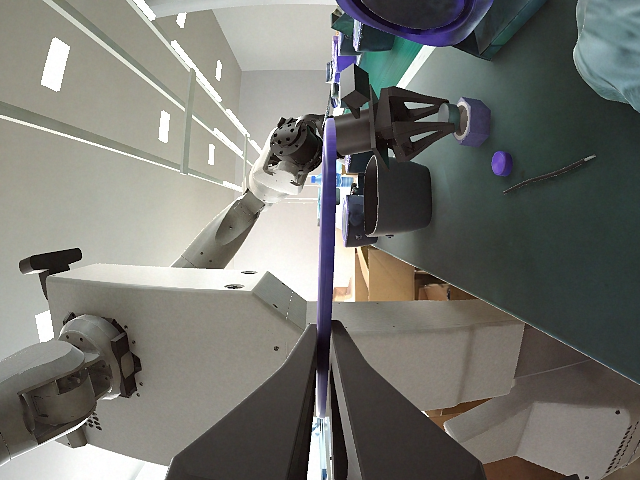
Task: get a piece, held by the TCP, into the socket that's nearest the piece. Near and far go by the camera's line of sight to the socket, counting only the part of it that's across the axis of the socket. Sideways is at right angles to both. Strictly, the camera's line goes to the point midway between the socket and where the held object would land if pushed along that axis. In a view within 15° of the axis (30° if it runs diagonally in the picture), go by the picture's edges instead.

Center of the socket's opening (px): x=460, y=120
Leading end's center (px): x=453, y=118
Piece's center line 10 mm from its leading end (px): x=446, y=117
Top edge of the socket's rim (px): x=461, y=105
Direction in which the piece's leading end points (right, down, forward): [1.00, 0.02, 0.04]
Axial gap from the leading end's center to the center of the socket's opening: 1.1 mm
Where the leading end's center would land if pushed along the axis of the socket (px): x=454, y=118
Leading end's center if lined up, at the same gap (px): x=459, y=120
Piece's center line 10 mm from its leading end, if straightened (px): x=446, y=117
